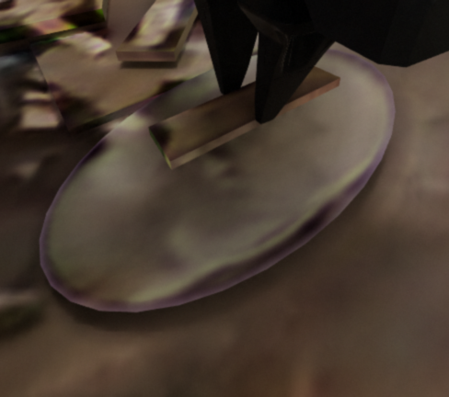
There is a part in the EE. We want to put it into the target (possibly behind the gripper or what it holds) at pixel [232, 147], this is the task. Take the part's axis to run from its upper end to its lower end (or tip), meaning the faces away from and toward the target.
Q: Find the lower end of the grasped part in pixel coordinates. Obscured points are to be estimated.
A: (245, 110)

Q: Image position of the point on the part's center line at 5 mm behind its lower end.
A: (245, 103)

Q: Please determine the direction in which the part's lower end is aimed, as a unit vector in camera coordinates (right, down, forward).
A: [0.04, 0.67, 0.74]

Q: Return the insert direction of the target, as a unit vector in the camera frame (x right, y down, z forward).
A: [0.09, 0.64, 0.77]

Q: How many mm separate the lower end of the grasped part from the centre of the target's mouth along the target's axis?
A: 20.8 mm

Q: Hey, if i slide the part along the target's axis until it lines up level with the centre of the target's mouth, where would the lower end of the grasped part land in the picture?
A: (247, 138)

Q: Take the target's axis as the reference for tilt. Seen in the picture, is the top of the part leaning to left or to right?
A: right

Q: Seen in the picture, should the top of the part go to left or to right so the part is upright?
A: left

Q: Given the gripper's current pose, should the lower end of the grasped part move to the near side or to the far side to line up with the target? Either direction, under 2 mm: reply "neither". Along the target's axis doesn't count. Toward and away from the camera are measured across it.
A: Near side

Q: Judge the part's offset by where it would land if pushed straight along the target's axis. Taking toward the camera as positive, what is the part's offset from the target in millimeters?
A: -7.2 mm

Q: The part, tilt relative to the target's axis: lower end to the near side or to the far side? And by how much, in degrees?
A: 2 degrees to the near side

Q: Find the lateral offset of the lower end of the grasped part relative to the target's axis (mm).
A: 11.6
